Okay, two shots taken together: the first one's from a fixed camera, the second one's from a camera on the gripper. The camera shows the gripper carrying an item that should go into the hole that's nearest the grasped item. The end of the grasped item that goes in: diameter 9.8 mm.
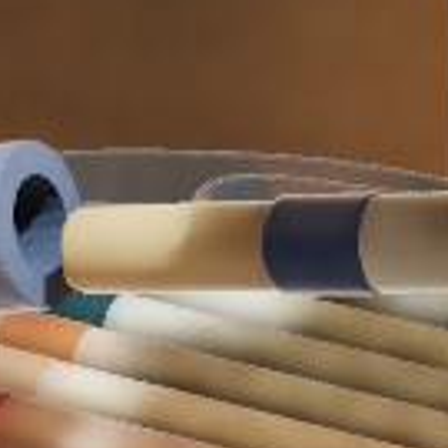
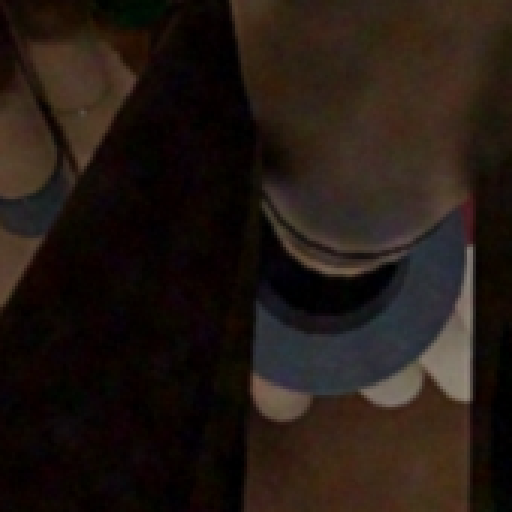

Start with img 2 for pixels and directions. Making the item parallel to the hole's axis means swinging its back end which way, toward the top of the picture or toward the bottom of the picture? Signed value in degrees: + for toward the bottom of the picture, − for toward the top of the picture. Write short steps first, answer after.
Leading end at (343, 201)
50 mm back along its center line: (371, 119)
If it were straight, that would be at (342, 210)
The difference has a component of 91.3 px toward the top of the picture
At about 22.97 px/mm, that's 91.3 / 22.97 = 4.0 mm
Its back end leans asin(4.0 / 50) = 5° that way, so its leading end points toward the bottom of the picture
Answer: +5
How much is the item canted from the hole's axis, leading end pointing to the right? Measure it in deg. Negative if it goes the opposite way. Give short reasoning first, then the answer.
Leading end at (343, 201)
50 mm back along its center line: (371, 119)
If it were straight, that would be at (342, 210)
The difference has a component of 28.6 px to the right
At about 22.75 px/mm, that's 28.6 / 22.75 = 1.3 mm
Its back end leans asin(1.3 / 50) = 1° that way, so its leading end points to the left
Answer: -1
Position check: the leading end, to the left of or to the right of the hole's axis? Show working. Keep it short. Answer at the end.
Leading end at (343, 201), hole at (326, 250)
Gap along the axis ≈ 4.4 mm
Pushed straight in, it lands at (343, 201)
Its miss has a component of 16.7 px to the right
Scale that way ≈ 14.61 px/mm
Offset = 16.7 / 14.61 = 1.1 mm
Answer: Right
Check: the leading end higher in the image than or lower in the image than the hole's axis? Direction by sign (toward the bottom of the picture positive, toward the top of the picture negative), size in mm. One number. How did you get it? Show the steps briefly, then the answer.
Leading end at (343, 201), hole at (326, 250)
Gap along the axis ≈ 4.4 mm
Pushed straight in, it lands at (343, 201)
Its miss has a component of 48.8 px toward the top of the picture
Scale that way ≈ 14.81 px/mm
Offset = 48.8 / 14.81 = 3.3 mm
Answer: -3.3
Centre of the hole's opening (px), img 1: (40, 223)
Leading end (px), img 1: (78, 250)
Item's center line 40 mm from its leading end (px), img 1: (396, 243)
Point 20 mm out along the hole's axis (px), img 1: (192, 204)
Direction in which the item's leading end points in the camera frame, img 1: [-0.88, 0.00, 0.48]
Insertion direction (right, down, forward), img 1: [-0.87, 0.09, 0.49]
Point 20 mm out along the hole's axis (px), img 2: (323, 260)
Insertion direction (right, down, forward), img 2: [-0.05, 0.15, 0.99]
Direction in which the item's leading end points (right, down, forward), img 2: [-0.07, 0.23, 0.97]
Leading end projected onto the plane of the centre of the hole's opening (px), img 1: (45, 254)
